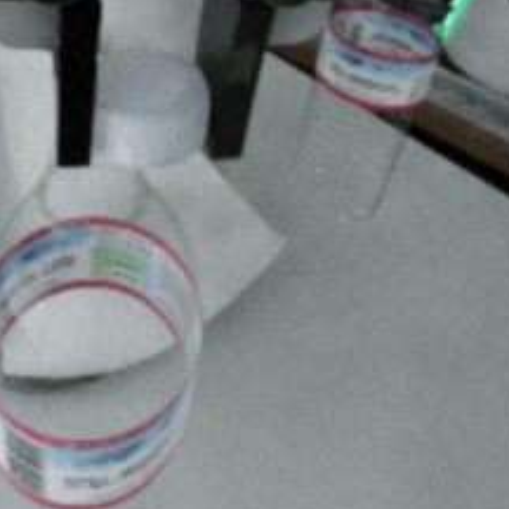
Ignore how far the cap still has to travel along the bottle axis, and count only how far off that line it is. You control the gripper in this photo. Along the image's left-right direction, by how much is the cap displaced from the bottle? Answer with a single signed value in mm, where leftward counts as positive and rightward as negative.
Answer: -10.6 mm
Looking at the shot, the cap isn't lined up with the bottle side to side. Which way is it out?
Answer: Right
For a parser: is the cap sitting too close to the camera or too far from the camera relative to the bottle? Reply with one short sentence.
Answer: It is too close to the camera.
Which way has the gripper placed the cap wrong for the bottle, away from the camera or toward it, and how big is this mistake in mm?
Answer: Toward the camera, 1.6 mm.
